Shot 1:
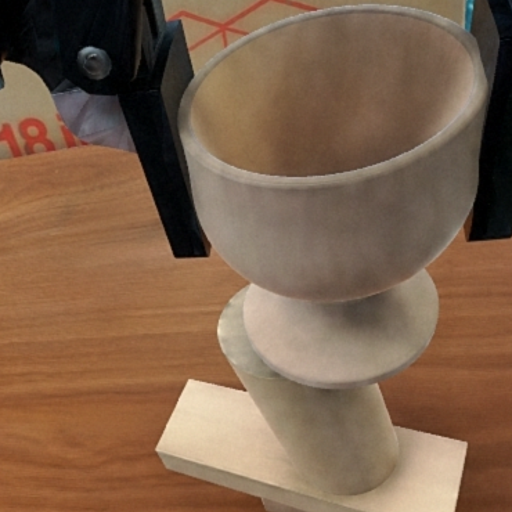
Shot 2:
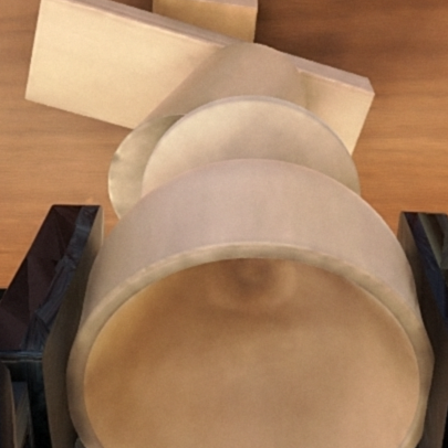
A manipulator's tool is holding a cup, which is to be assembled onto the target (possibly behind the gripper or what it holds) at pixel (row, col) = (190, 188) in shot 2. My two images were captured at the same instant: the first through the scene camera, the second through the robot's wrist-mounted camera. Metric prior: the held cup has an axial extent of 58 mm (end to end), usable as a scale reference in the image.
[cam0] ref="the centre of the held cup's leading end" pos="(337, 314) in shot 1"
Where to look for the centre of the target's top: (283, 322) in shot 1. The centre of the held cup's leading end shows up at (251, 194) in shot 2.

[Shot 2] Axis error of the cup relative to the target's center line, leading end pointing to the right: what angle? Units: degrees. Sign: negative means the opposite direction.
-1.2
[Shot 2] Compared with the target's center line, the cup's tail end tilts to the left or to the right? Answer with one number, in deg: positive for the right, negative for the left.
1.2
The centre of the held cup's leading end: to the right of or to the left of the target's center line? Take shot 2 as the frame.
Right
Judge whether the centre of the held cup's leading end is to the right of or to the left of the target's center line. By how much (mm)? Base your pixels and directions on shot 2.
Right, 12 mm
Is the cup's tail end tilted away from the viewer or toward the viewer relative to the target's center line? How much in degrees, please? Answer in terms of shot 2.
Away, 1.0°
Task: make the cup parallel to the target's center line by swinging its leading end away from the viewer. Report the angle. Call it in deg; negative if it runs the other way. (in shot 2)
1.0
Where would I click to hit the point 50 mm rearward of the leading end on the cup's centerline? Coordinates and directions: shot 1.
(325, 125)
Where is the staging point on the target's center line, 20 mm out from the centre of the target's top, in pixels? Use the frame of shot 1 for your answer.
(271, 263)
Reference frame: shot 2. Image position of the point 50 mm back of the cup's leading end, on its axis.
(254, 363)
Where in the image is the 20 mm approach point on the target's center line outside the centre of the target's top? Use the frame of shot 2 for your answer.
(178, 240)
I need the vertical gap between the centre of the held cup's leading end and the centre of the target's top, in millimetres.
2 mm
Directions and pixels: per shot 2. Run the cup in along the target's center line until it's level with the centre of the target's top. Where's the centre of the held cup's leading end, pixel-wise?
(251, 190)
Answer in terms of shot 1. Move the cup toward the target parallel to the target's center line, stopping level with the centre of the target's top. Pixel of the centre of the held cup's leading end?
(337, 318)
